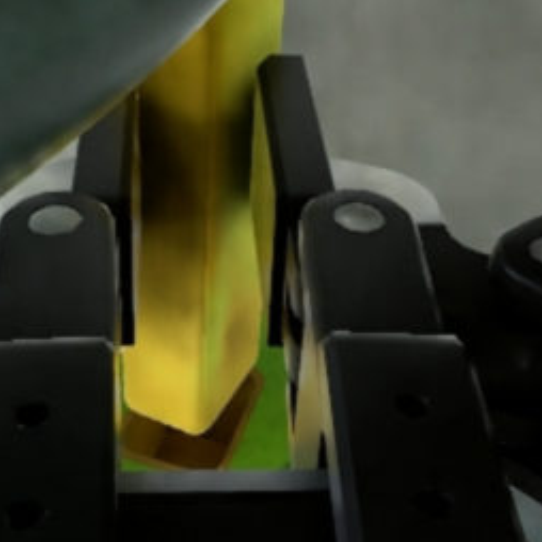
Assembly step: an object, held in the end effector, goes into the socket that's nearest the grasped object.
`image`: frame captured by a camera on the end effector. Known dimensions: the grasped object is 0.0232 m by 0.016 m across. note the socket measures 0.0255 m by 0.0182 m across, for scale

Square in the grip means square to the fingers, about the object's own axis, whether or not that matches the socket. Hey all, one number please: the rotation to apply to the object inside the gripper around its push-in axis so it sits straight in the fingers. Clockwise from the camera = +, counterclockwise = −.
-29°
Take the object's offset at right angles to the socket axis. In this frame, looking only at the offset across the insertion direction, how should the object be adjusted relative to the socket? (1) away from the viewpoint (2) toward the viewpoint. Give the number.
1
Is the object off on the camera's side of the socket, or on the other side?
the camera's side
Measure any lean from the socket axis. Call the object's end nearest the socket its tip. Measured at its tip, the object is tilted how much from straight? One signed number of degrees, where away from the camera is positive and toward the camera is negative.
-2°
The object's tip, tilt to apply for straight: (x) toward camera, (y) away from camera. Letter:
y
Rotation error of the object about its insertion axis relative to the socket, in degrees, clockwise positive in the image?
+8
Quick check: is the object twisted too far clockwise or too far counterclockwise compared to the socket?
clockwise
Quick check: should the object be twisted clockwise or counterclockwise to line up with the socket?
counterclockwise
